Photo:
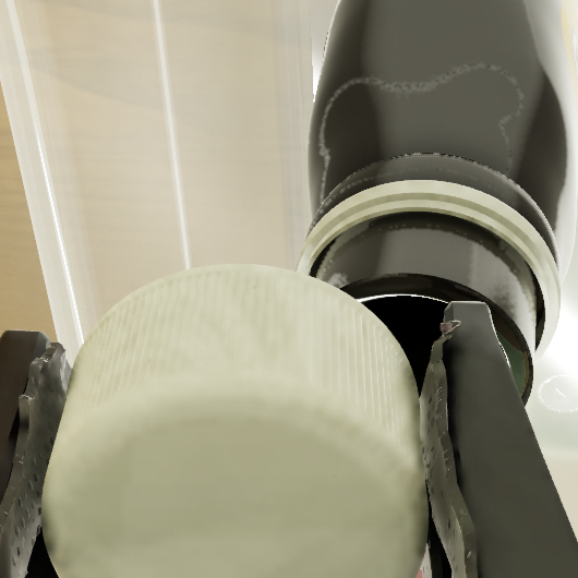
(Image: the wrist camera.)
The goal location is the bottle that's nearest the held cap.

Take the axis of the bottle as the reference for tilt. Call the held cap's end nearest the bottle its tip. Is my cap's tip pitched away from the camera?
Yes.

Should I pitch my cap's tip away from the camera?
No.

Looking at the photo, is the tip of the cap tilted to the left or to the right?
To the left.

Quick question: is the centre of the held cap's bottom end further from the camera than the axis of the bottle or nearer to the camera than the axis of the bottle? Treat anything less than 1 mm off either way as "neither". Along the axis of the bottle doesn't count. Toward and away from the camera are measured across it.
nearer

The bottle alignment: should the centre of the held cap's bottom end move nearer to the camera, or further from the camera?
further
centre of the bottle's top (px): (410, 373)
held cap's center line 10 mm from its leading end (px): (236, 492)
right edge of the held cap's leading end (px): (414, 441)
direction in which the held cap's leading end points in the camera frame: [0.05, -0.54, 0.84]

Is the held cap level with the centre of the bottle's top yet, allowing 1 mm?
no
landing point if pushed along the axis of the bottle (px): (290, 272)
